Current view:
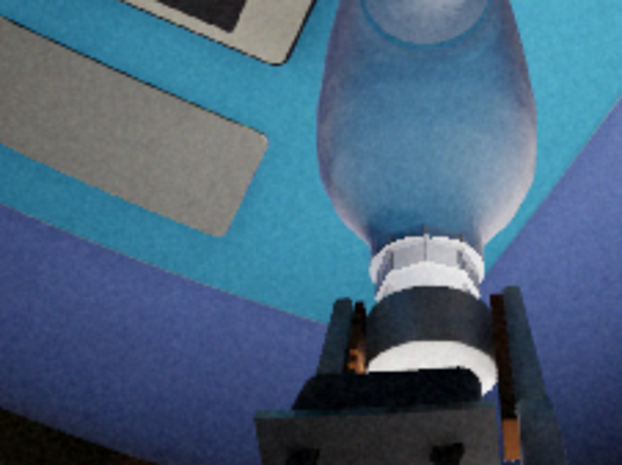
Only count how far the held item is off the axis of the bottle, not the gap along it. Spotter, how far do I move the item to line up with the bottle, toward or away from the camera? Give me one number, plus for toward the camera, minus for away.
+3.4 mm

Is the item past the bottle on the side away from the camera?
Yes
